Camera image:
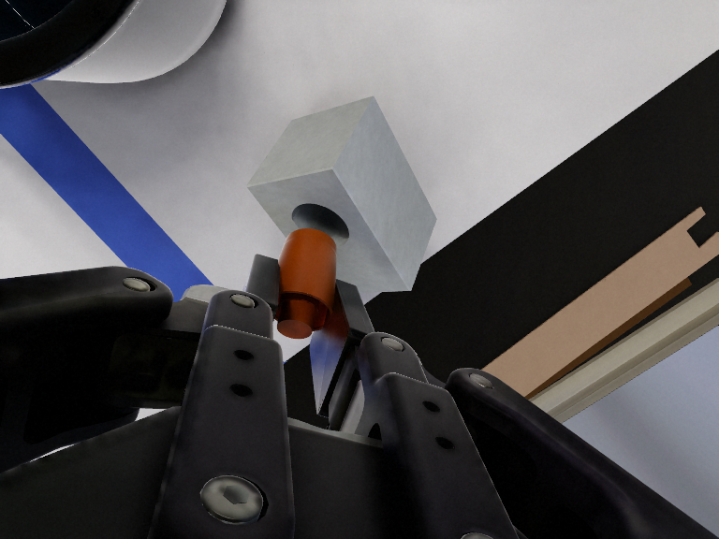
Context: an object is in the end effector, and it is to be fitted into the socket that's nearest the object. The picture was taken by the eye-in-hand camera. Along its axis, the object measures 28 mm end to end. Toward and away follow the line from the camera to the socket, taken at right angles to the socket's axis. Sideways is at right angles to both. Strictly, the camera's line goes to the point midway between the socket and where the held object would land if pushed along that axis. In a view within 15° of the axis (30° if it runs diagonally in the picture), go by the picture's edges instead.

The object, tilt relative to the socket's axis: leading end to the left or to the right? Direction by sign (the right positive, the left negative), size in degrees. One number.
-13
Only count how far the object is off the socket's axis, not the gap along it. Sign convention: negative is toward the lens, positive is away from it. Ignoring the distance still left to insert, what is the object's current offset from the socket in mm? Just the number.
-3.0
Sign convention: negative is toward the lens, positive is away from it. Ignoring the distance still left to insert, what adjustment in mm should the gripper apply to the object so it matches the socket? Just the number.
3.0
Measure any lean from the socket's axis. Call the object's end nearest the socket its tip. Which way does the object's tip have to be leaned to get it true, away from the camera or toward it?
Toward
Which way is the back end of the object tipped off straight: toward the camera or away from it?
The back end is tipped toward the camera.
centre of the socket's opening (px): (320, 226)
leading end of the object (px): (311, 245)
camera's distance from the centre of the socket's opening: 16.0 cm
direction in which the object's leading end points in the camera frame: [0.09, -0.77, 0.63]
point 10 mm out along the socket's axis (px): (307, 250)
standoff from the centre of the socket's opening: 10.0 mm
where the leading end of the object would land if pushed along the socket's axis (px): (324, 221)
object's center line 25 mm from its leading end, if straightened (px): (273, 315)
